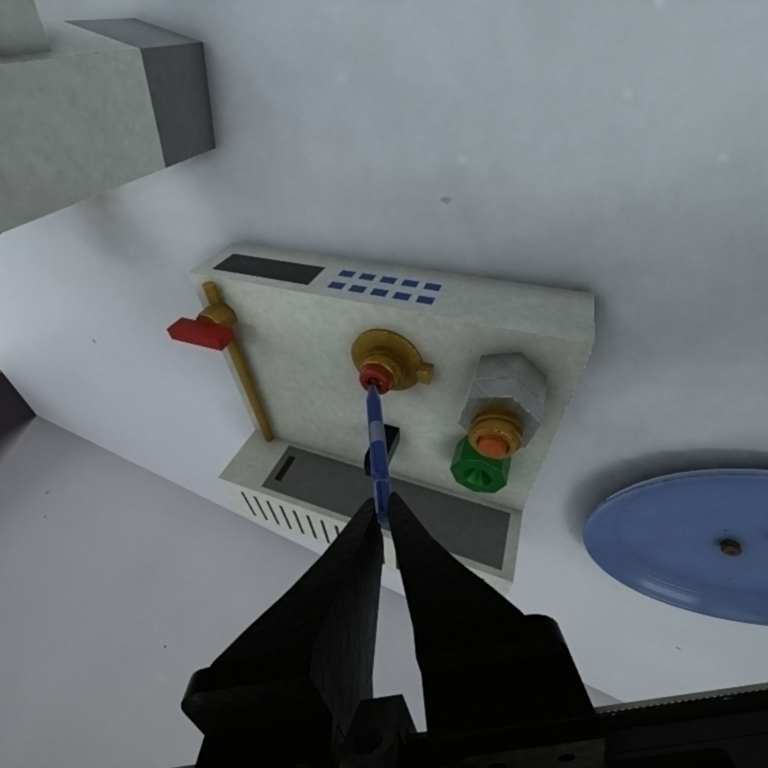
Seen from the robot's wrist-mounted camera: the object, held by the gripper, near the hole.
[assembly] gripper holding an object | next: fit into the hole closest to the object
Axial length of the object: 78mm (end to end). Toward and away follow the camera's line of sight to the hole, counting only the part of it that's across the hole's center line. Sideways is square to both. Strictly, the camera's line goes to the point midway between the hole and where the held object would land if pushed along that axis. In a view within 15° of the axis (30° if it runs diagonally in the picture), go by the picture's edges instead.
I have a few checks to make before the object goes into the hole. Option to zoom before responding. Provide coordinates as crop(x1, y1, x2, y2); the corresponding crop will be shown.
crop(300, 360, 400, 460)
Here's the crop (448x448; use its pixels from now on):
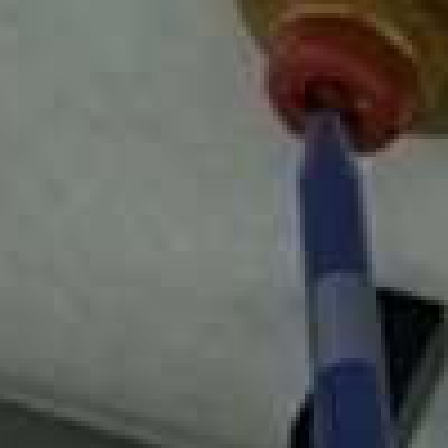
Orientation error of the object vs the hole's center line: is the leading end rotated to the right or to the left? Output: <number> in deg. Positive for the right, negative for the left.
-22.9
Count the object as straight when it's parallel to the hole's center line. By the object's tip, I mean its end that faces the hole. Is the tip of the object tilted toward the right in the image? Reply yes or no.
no
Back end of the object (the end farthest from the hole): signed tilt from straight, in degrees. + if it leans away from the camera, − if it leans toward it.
-12.3°
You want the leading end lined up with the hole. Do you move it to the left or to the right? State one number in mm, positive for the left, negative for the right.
0.1
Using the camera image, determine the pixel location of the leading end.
[323, 118]
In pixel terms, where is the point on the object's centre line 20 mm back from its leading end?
[334, 239]
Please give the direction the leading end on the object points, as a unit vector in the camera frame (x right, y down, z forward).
[-0.09, -0.67, 0.73]
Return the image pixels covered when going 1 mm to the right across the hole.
8.2
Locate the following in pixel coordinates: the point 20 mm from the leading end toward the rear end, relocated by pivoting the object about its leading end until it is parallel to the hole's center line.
[257, 235]
